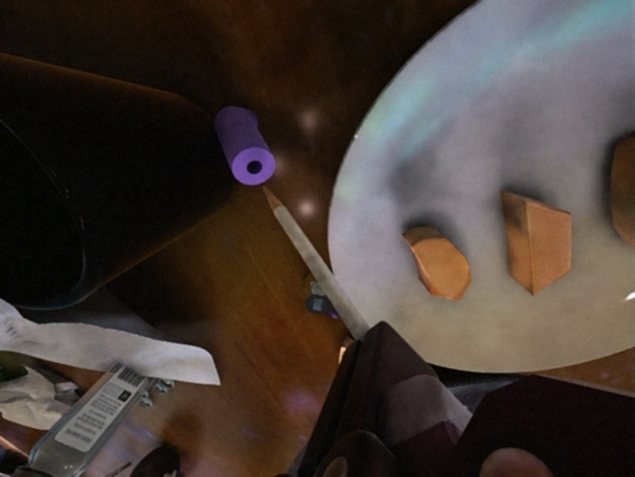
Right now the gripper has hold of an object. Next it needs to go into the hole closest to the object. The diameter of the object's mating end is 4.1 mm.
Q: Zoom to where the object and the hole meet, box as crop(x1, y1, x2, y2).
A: crop(200, 140, 300, 240)
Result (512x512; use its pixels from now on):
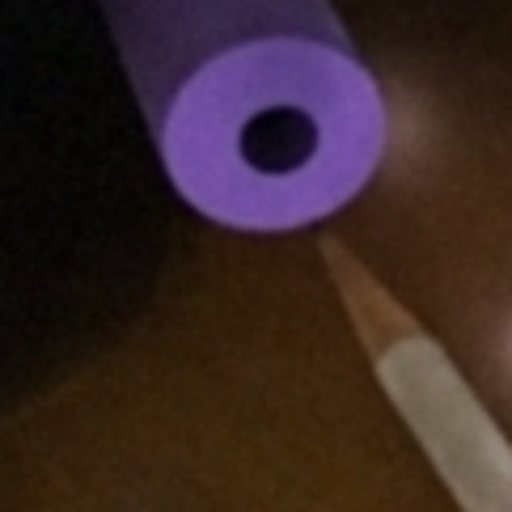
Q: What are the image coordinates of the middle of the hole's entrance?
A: (279, 141)
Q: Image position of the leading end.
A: (313, 221)
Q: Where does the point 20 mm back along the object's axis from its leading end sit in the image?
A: (404, 356)
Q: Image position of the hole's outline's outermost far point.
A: (293, 171)
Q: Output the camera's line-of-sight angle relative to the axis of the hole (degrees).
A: 37.7
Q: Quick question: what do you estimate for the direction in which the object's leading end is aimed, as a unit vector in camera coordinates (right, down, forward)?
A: [-0.52, -0.70, 0.49]
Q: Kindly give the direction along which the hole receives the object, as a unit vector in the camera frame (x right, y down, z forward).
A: [-0.43, -0.75, 0.49]
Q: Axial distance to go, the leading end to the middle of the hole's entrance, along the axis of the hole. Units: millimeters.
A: 5 mm
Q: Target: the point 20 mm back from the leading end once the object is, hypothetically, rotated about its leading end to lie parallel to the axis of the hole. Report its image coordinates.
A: (385, 368)
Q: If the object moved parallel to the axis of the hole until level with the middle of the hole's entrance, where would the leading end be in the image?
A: (298, 191)
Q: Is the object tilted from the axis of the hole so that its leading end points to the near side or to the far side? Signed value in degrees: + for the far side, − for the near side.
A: 0.7
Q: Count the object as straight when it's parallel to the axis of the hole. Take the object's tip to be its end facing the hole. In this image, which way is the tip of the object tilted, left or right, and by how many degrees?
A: Left, 5.6 degrees
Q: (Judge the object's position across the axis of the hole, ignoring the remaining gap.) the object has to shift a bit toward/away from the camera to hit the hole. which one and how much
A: toward, 6 mm
